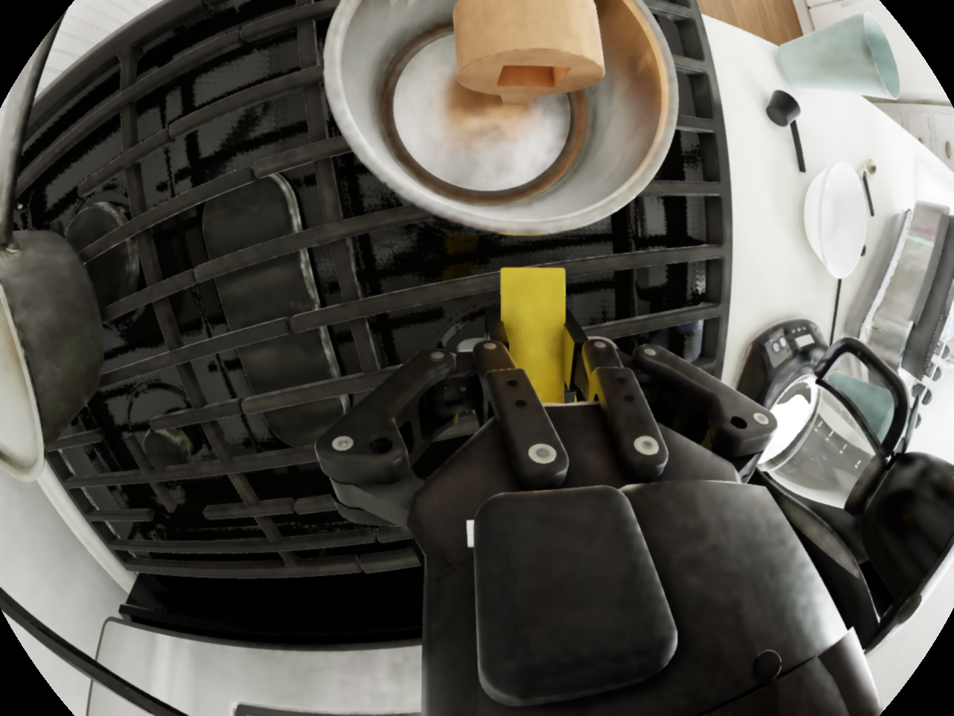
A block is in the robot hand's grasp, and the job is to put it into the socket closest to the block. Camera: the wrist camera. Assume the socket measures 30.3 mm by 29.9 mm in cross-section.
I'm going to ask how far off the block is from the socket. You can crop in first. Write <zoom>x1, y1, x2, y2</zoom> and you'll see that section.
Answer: <zoom>120, 0, 660, 540</zoom>
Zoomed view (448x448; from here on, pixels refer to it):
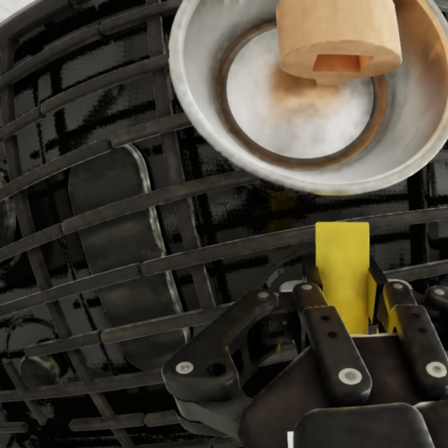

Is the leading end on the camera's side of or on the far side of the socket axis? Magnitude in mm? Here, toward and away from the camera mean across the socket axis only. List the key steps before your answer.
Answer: Leading end at [340, 225], socket at [341, 63]
Gap along the axis ≈ 93.7 mm
Pushed straight in, it lands at [330, 57]
Its miss has a component of 6.5 px towards the camera
Scale that way ≈ 0.59 px/mm
Offset = 6.5 / 0.59 = 11.0 mm
So: Camera's side, 11.0 mm

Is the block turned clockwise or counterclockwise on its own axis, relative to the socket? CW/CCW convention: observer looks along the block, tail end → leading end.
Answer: Counterclockwise

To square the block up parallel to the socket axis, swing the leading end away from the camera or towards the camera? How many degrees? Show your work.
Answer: If it were straight, the block would be seen about 100° from end-on
It's seen about 83° from end-on
Its tail end leans 100 - 83 = 17° towards the camera, so its leading end points away from the camera
So: Towards, 17°

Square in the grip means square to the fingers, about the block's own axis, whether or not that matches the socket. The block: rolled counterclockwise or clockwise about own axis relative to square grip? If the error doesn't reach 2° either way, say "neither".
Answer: Counterclockwise

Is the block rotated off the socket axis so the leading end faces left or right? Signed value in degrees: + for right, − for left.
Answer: 1

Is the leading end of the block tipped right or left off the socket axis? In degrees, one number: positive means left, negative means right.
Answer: -1

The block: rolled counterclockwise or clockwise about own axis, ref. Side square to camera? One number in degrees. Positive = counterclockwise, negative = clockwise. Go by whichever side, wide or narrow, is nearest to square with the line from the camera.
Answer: -4

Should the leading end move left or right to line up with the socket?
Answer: Right

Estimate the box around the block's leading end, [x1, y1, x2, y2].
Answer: [315, 221, 369, 228]

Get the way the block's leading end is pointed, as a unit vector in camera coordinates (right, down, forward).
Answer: [-0.01, -0.99, -0.11]

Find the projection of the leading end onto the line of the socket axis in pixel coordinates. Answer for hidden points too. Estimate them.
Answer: [350, 221]
